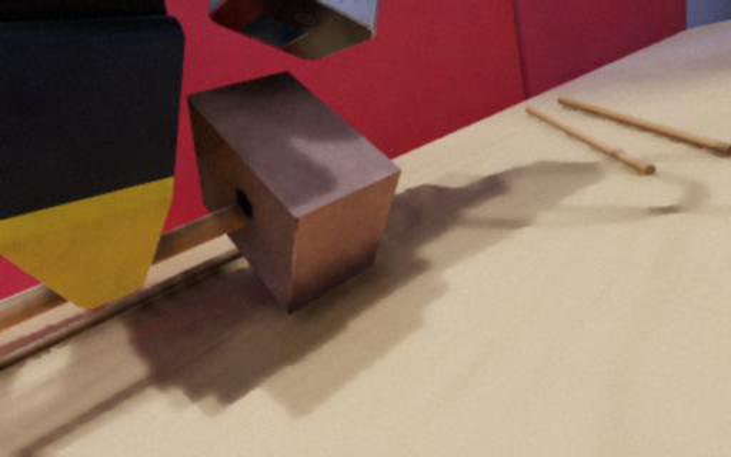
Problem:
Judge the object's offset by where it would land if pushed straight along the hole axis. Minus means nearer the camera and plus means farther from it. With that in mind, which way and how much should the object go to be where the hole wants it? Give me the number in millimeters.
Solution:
-3 mm
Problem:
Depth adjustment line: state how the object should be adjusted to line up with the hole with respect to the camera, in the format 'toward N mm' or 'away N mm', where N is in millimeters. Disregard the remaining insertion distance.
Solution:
toward 3 mm
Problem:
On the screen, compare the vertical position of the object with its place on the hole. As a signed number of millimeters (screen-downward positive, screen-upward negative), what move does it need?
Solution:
-3 mm
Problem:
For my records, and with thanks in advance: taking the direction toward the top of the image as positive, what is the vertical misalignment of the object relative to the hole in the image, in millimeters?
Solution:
-3 mm
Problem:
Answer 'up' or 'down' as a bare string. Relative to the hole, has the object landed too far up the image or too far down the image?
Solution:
down
